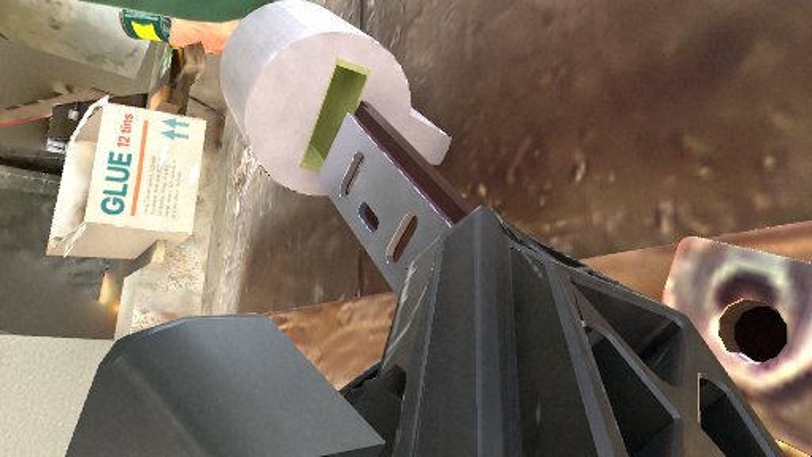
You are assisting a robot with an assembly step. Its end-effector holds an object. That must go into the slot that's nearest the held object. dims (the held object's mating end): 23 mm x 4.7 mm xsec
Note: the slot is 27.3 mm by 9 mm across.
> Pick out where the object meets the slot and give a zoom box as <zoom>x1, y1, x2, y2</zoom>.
<zoom>150, 40, 460, 350</zoom>
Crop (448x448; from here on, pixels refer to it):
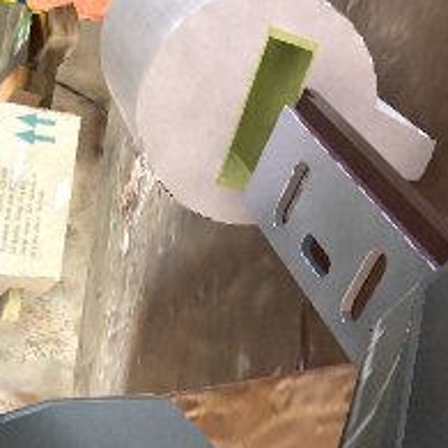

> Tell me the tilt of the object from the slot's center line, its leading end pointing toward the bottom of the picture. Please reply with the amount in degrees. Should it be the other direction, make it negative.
-6.2

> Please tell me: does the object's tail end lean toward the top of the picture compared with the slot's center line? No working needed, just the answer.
no

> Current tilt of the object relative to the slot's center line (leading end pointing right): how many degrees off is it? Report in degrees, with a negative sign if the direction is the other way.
-3.0

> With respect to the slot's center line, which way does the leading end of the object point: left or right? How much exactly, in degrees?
3.0° left

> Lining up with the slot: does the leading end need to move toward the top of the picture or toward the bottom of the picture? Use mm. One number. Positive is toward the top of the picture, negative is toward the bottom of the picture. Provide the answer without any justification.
1.6

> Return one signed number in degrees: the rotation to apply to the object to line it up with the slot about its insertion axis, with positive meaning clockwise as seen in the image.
-2.4

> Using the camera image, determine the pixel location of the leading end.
(277, 146)

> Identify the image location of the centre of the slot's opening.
(265, 115)

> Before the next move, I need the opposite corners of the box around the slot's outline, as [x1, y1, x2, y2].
[218, 36, 314, 187]

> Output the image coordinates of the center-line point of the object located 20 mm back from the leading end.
(327, 207)

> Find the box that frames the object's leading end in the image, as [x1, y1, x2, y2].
[240, 88, 314, 204]

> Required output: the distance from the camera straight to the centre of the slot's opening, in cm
14.4 cm

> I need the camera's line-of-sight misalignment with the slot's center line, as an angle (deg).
27.6

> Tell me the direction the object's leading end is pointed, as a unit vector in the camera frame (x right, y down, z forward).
[-0.47, -0.58, 0.67]

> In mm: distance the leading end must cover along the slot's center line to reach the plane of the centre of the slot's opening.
10.4 mm

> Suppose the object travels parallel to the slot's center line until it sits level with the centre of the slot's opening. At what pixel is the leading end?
(258, 124)
